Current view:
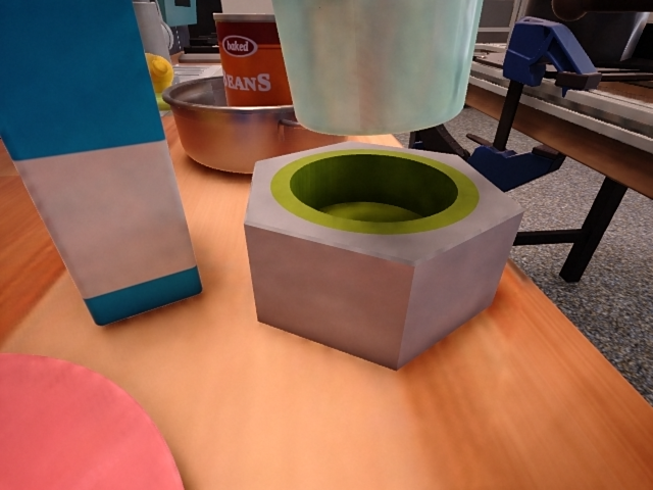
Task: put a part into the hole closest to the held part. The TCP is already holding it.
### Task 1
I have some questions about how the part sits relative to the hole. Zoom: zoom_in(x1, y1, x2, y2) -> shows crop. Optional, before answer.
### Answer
zoom_in(190, 0, 540, 350)
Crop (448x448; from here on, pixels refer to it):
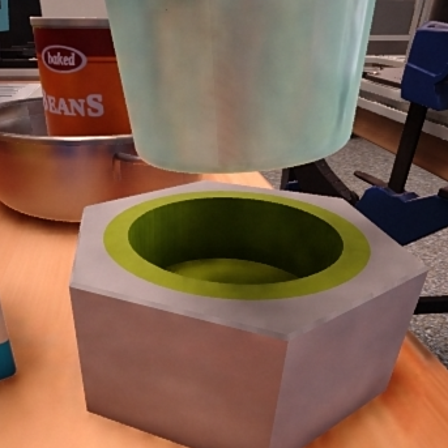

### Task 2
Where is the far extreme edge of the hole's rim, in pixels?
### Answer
(236, 197)

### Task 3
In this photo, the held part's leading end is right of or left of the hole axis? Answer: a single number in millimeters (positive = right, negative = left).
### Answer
0

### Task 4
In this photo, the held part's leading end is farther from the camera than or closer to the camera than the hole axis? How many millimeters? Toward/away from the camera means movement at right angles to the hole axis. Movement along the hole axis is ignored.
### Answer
1 mm farther

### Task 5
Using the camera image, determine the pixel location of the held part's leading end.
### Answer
(239, 148)

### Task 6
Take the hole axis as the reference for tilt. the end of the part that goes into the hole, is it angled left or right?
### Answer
right

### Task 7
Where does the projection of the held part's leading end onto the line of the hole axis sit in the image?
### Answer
(240, 149)

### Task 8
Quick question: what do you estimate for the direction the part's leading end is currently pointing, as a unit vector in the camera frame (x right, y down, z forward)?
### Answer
[0.09, 0.85, 0.52]

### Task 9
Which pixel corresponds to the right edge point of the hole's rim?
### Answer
(342, 238)

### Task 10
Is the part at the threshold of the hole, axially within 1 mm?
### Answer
No

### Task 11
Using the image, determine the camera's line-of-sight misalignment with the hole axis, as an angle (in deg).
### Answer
67

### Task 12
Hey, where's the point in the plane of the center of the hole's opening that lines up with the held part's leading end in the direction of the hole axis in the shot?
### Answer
(233, 230)

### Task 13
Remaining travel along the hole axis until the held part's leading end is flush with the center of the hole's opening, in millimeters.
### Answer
16 mm

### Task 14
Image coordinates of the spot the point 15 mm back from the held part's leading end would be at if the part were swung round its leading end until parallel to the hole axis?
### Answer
(247, 52)

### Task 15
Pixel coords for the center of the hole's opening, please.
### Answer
(233, 232)

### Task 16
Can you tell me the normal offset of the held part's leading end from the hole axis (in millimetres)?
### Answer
1
